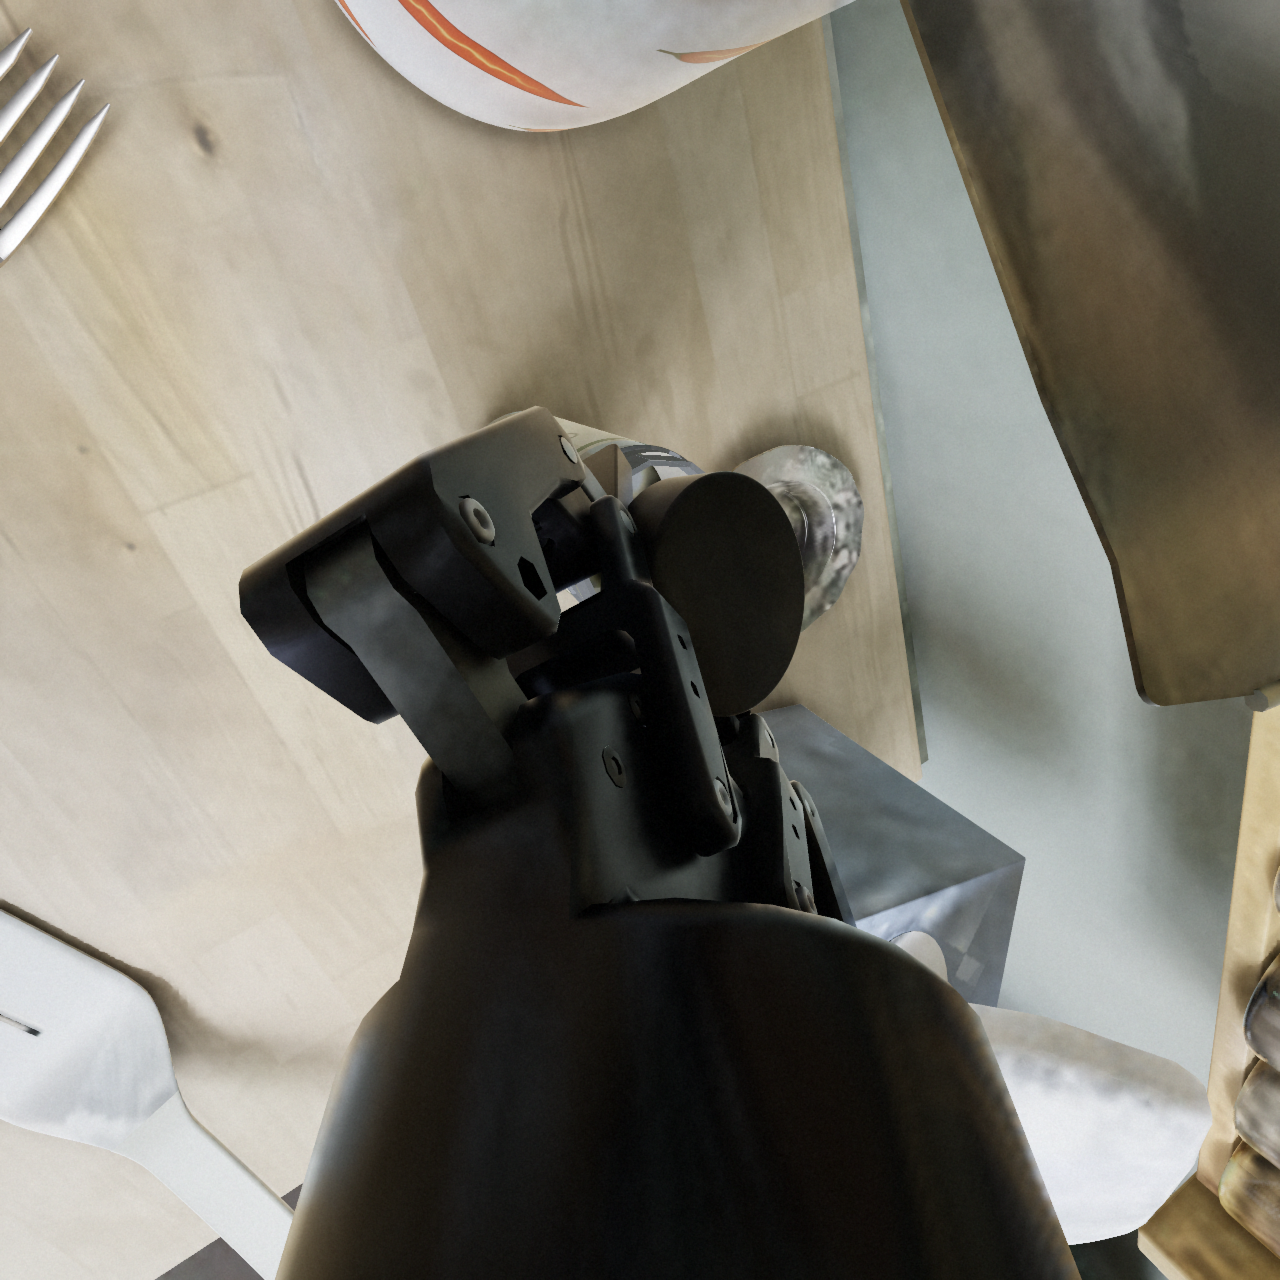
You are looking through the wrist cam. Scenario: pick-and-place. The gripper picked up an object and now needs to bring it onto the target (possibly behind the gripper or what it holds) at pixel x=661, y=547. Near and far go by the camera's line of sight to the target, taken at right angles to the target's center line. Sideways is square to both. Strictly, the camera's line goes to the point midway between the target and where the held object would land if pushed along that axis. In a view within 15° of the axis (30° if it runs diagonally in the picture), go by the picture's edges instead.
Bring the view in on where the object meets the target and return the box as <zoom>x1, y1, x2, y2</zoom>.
<zoom>450, 430, 870, 850</zoom>
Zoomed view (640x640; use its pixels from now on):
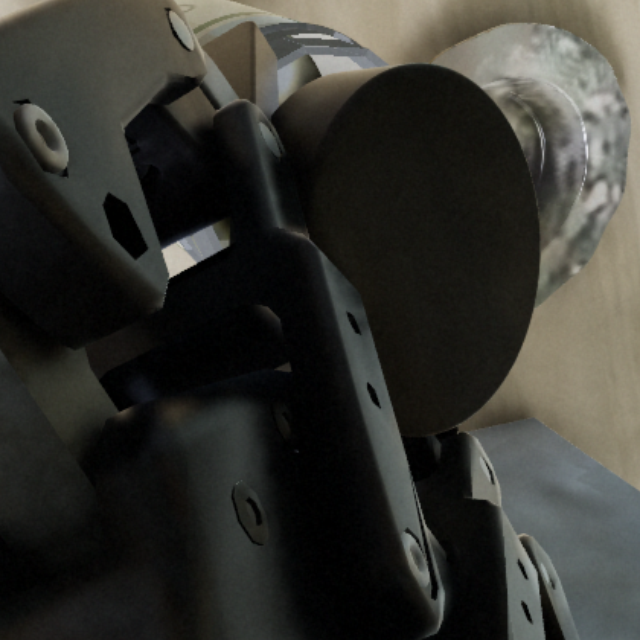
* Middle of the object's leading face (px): (360, 250)
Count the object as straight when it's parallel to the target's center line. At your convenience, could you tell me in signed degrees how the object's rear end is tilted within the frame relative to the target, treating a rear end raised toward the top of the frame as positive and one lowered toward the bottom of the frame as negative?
+21°
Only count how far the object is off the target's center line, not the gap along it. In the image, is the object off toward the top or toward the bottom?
Bottom
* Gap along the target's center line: 0.0284 m
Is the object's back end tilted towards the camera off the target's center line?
No
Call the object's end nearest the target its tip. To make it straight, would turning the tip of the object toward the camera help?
No
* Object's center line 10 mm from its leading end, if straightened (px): (396, 272)
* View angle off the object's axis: 47°
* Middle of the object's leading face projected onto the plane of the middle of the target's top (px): (276, 200)
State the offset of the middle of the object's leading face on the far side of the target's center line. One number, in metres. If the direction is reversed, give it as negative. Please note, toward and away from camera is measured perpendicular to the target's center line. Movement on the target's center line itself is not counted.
-0.0058
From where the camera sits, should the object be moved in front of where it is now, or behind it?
behind
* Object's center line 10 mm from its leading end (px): (414, 250)
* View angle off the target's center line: 31°
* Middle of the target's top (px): (322, 179)
